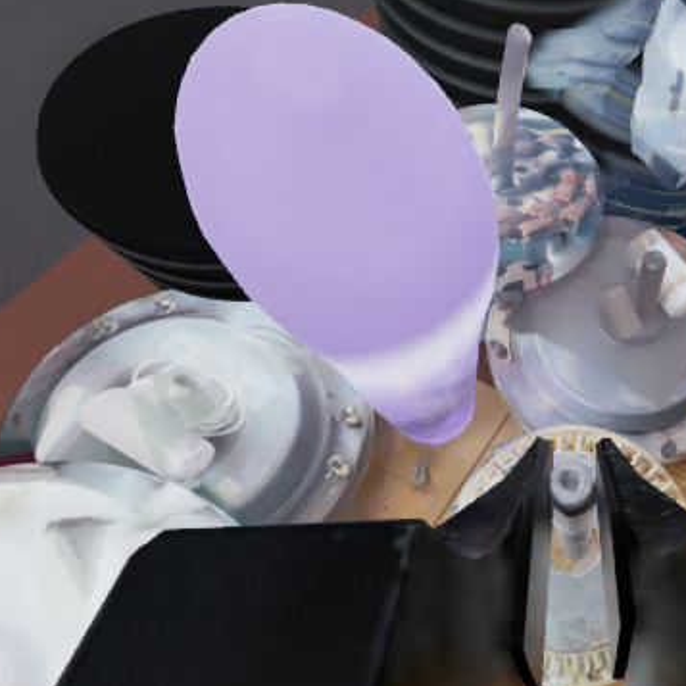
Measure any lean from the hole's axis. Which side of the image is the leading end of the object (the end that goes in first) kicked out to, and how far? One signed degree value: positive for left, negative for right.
-7°
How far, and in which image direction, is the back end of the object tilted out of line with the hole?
7° to the left
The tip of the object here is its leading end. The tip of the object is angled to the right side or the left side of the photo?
It is angled to the right side.
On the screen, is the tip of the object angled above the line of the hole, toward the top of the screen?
No
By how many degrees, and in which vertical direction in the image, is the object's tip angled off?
6° down
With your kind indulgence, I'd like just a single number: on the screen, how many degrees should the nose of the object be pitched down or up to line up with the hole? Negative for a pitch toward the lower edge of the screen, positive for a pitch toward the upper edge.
+6°
